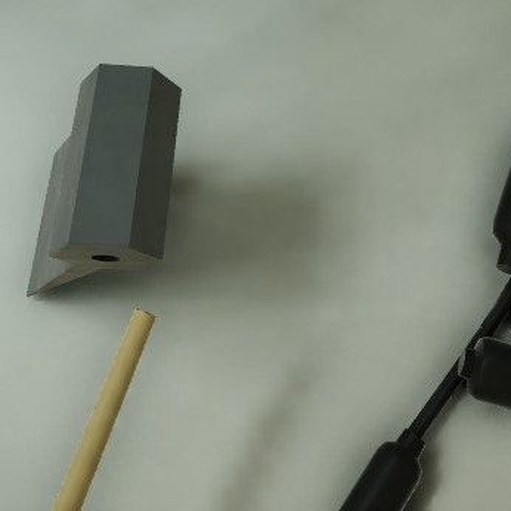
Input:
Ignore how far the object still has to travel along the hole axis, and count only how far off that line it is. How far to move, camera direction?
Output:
2.4 mm toward the camera.

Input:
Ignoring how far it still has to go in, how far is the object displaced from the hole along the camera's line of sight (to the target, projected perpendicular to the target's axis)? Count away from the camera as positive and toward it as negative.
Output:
+2.4 mm

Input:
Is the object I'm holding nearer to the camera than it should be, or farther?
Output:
It's farther than it should be.

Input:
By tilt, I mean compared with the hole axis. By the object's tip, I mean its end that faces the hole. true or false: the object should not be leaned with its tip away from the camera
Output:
false

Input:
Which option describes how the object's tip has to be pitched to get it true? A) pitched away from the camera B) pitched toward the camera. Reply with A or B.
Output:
A

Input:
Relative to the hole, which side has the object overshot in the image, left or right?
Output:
Right

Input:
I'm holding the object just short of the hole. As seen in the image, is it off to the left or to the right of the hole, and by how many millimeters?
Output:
To the right, 8.7 mm

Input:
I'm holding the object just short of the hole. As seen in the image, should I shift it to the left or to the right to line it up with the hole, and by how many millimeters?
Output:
To the left, 8.7 mm

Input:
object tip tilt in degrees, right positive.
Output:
15.6

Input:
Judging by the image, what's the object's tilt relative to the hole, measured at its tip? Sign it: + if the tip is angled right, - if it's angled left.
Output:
15.6°

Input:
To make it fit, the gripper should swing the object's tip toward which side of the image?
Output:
Left
